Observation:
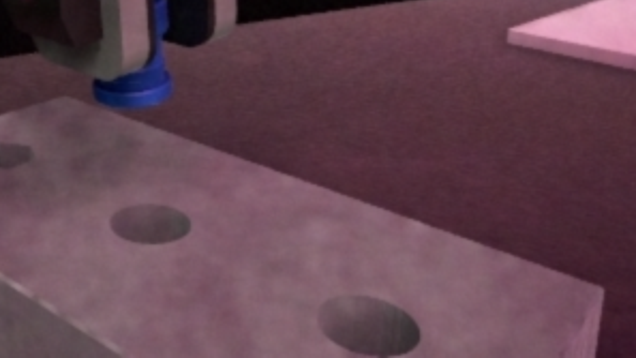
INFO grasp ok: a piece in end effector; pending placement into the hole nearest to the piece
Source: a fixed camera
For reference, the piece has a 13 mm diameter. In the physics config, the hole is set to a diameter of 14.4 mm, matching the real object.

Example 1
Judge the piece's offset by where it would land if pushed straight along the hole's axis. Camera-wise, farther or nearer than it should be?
Nearer
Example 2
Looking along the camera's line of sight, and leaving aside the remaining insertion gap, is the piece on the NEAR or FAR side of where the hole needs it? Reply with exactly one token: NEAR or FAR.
NEAR
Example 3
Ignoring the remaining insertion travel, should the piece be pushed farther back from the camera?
Yes.
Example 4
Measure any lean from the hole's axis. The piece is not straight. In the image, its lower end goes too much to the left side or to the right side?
right
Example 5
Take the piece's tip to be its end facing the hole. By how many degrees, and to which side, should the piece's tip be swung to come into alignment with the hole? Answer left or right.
5.4 degrees, left
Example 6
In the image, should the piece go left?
No
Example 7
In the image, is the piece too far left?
Yes
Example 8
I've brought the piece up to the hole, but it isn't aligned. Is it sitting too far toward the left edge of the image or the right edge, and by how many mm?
The left edge, 3.6 mm
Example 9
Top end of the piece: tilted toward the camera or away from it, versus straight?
Toward
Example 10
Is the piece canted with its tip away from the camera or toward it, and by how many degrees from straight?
Tip away from the camera, 3.8°
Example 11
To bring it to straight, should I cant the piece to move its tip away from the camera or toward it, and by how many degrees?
Tip toward the camera, 3.8°
